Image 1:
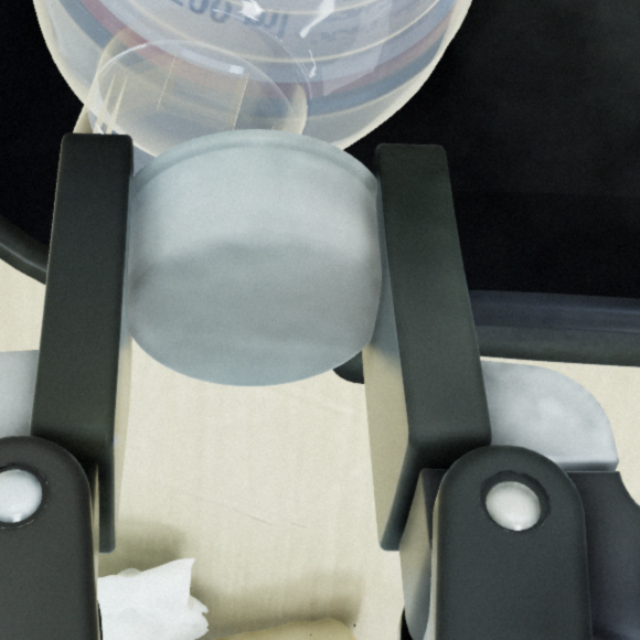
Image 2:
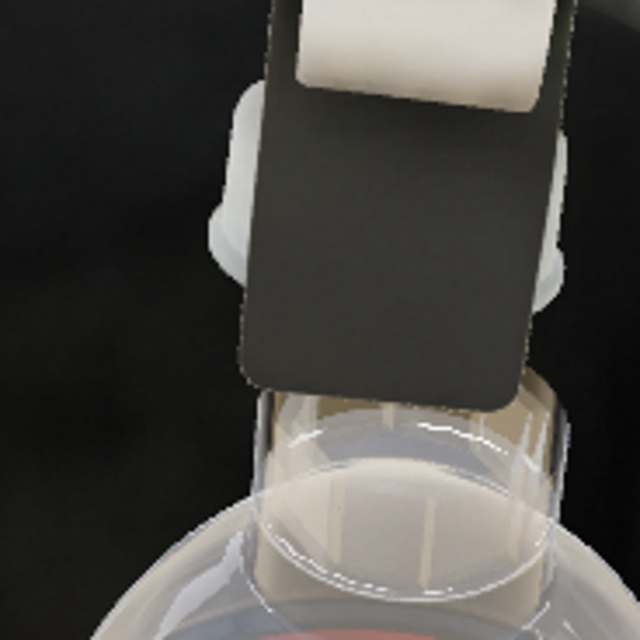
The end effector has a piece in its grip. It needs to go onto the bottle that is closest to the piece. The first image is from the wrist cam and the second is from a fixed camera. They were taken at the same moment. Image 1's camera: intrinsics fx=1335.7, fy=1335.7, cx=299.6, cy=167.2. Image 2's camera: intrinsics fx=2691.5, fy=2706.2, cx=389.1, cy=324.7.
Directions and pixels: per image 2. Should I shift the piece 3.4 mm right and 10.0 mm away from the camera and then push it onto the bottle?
No. That move goes the wrong way. Tilt the piece's tail end 2.3° left and 11.5° toward the camera, pivoting on its leading end. Move the piece 3.4 mm right and 10.0 mm toward the camera. Then guide it straight on.
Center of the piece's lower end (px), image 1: [252, 223]
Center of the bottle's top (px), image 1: [176, 176]
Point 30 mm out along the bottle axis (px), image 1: [109, 388]
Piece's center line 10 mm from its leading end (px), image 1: [254, 298]
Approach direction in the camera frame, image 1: [0.15, -0.68, 0.72]
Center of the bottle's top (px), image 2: [413, 416]
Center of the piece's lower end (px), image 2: [385, 257]
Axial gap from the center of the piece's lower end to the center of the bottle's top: 8.3 mm
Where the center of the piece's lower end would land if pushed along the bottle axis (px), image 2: [378, 340]
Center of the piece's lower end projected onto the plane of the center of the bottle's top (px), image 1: [266, 170]
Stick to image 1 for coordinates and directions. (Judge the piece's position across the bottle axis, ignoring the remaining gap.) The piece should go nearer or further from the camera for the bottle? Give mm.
Further, 4.7 mm.
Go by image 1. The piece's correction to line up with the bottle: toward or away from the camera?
Away
